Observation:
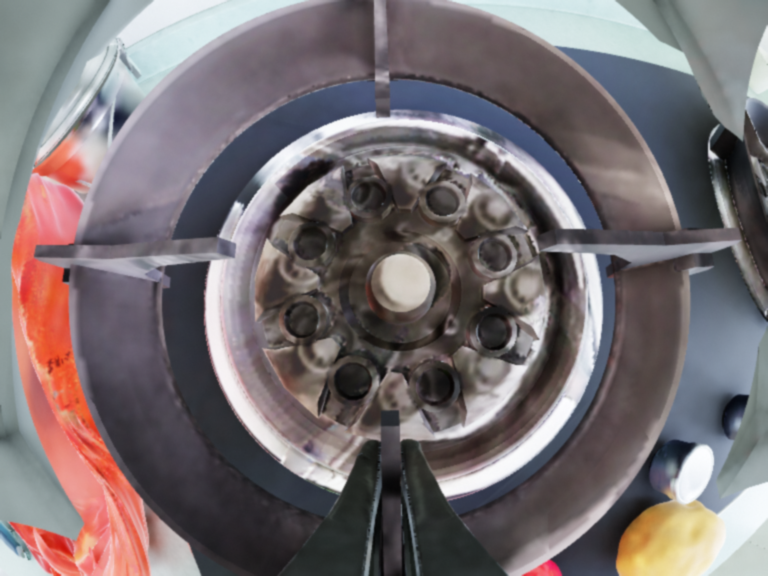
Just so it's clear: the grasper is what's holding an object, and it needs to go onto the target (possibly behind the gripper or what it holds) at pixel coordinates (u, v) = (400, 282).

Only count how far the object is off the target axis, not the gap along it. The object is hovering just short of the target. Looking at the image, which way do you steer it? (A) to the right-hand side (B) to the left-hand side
A

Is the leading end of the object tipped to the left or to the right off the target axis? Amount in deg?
0.8° left
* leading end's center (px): (387, 277)
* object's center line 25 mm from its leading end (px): (387, 260)
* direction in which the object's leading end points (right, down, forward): [0.02, 0.19, 0.98]

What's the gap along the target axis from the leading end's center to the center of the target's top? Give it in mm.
Hard to tell when looking along the axis: about 9 to 24 mm. A look from the side would help.
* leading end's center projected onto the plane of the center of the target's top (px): (388, 282)
